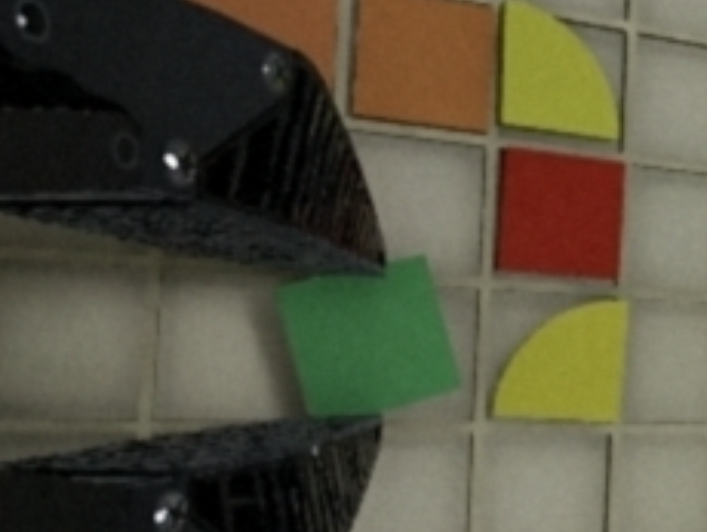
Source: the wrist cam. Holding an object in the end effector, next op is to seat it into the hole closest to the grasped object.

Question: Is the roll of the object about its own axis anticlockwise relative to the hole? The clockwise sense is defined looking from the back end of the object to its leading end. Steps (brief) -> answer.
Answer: Across its leading end, its midline runs from (347, 271) to (386, 408)
Matched to the hole, that would run from (371, 270) to (363, 411)
So it's rolled about 18° anticlockwise
So: Yes
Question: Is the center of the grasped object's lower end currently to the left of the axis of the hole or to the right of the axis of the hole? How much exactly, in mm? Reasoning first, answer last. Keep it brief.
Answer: Leading end at (367, 340), hole at (407, 352)
Gap along the axis ≈ 15.4 mm
Pushed straight in, it lands at (360, 340)
Its miss has a component of 46.7 px to the left
Scale that way ≈ 5.31 px/mm
Offset = 46.7 / 5.31 = 8.8 mm
So: 8.8 mm left
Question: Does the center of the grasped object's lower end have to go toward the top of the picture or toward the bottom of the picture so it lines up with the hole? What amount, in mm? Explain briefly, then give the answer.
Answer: Leading end at (367, 340), hole at (407, 352)
Gap along the axis ≈ 15.4 mm
Pushed straight in, it lands at (360, 340)
Its miss has a component of 12.2 px toward the top of the picture
Scale that way ≈ 4.96 px/mm
Offset = 12.2 / 4.96 = 2.5 mm
So: 2.5 mm down
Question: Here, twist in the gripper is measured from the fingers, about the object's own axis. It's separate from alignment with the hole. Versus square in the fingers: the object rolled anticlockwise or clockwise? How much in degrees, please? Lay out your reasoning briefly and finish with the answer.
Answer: Across its leading end, its midline runs from (347, 271) to (386, 408)
Square in the fingers, that would run from (368, 269) to (365, 411)
So it's rolled about 16° anticlockwise
So: 16 degrees anticlockwise
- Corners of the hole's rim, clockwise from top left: (335, 278), (481, 287), (474, 422), (327, 421)
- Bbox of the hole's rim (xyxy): [327, 278, 481, 422]
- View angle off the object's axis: 11 degrees
